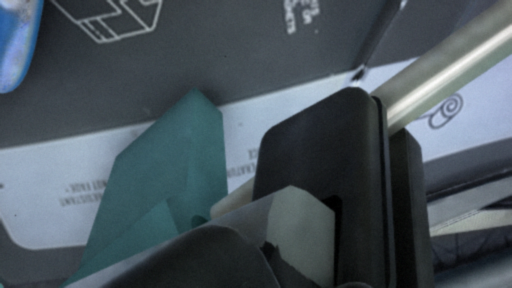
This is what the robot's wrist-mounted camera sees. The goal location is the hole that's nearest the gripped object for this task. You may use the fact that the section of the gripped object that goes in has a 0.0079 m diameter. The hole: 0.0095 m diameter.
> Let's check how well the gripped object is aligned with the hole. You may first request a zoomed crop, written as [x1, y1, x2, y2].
[140, 180, 240, 280]
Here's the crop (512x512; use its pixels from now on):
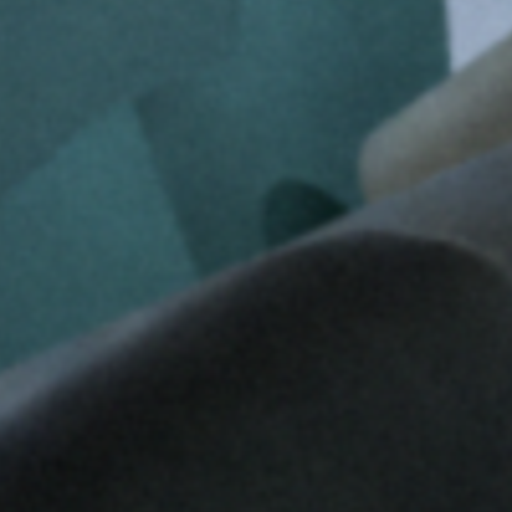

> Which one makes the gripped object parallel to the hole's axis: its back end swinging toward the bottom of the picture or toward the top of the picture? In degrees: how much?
Up, 3°

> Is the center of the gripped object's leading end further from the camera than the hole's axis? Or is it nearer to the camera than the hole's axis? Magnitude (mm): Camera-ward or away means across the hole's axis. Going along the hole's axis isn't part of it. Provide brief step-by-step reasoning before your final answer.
Leading end at (418, 231), hole at (352, 286)
Gap along the axis ≈ 3.2 mm
Pushed straight in, it lands at (354, 281)
Its miss has a component of 4.3 px further from the camera
Scale that way ≈ 11.24 px/mm
Offset = 4.3 / 11.24 = 0.4 mm
So: Further, 0.4 mm

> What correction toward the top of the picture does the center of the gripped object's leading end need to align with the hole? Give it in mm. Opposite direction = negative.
-0.1

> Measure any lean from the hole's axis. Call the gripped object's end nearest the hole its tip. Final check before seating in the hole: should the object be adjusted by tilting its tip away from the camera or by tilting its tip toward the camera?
It should be adjusted by tilting its tip 4° toward the camera.

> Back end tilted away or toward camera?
toward
